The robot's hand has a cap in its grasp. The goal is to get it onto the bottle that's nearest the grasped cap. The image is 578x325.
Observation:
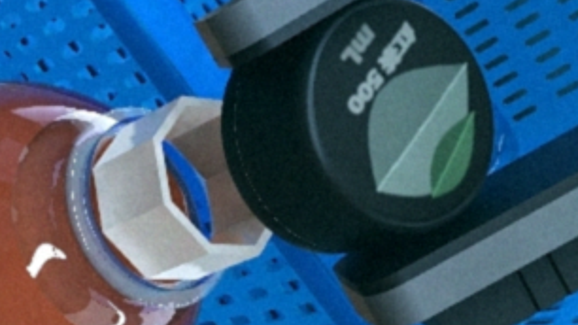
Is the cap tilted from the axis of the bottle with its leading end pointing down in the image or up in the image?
up

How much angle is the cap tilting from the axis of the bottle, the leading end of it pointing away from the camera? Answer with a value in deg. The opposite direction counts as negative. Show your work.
Leading end at [319, 137]
10 mm back along its center line: [367, 122]
If it were straight, that would be at [376, 111]
The difference has a component of 11.0 px closer to the camera
At about 5.0 px/mm, that's 11.0 / 5.0 = 2.2 mm
Its rear end leans asin(2.2 / 10) = 13° that way, so its leading end points farther from the camera
Final answer: 13

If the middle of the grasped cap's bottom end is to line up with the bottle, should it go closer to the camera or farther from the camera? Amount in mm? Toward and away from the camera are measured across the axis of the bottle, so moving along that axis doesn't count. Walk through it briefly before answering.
Leading end at [319, 137], bottle at [220, 176]
Gap along the axis ≈ 22.6 mm
Pushed straight on, it lands at [205, 189]
Its miss has a component of 19.4 px closer to the camera
Scale that way ≈ 4.88 px/mm
Offset = 19.4 / 4.88 = 4.0 mm
Final answer: 4.0 mm farther
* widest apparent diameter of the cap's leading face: 235 px
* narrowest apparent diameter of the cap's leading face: 188 px
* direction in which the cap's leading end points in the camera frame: [-0.43, 0.16, 0.89]
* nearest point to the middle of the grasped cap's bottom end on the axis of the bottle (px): [334, 124]
